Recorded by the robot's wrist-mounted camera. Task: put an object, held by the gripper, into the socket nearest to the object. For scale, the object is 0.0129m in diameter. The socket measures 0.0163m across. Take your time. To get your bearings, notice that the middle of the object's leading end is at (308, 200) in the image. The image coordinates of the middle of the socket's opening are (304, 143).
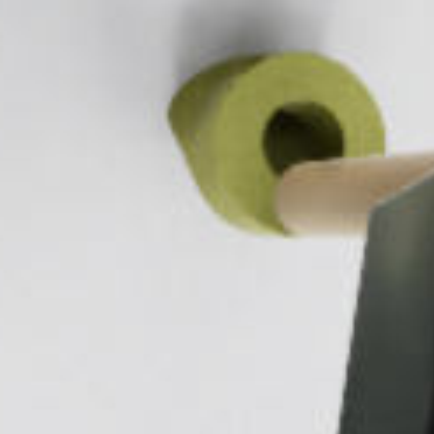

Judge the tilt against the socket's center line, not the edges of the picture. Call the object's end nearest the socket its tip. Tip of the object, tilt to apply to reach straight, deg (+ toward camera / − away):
-5°
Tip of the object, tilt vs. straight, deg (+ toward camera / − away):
5°
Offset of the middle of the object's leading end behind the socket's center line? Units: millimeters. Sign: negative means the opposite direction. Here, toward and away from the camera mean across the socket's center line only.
-4.4
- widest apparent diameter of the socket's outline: 90 px
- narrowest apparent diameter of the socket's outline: 82 px
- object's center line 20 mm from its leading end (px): (367, 197)
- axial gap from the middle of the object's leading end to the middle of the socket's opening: 8.4 mm
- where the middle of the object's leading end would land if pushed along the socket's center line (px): (291, 201)
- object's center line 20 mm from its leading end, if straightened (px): (357, 196)
